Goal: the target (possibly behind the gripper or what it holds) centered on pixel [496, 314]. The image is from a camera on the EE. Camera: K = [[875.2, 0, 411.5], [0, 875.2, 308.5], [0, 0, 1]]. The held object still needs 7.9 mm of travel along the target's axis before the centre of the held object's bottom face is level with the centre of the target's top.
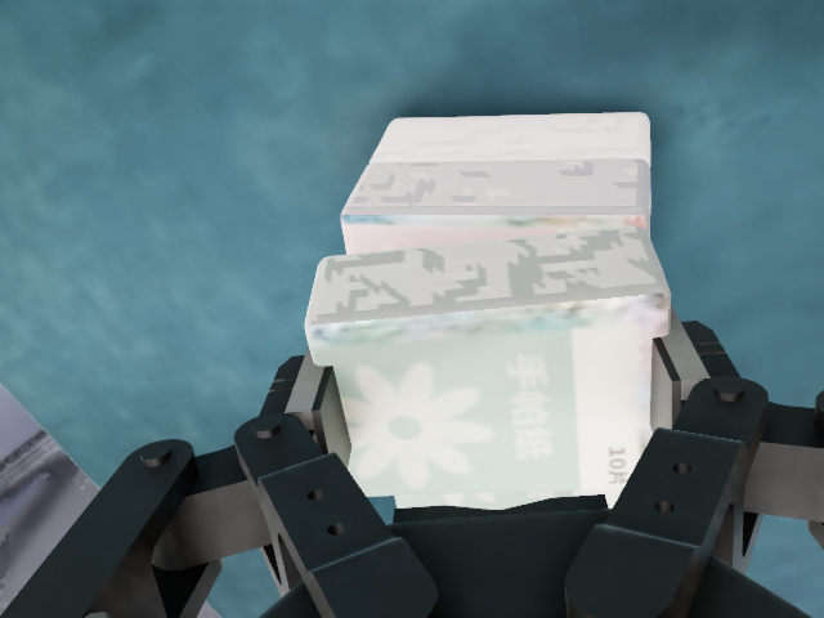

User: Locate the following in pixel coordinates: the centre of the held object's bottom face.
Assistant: (490, 334)
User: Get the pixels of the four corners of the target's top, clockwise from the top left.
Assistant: (337, 216), (650, 216), (643, 405), (373, 391)
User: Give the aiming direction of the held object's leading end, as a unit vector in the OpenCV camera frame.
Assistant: [0.03, -0.58, 0.82]
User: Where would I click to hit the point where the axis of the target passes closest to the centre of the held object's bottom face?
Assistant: (491, 334)
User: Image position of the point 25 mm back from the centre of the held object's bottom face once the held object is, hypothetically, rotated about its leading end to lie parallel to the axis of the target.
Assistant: (472, 407)
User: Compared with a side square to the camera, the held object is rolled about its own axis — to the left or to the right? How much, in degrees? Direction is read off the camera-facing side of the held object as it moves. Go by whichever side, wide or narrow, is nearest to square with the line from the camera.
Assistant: left, 1°
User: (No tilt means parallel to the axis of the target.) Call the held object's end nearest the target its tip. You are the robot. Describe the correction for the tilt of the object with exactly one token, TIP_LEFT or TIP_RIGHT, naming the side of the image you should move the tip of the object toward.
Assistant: TIP_RIGHT
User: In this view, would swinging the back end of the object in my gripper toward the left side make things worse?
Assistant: No
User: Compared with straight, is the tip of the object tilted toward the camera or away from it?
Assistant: The tip is tilted 3° away from the camera.
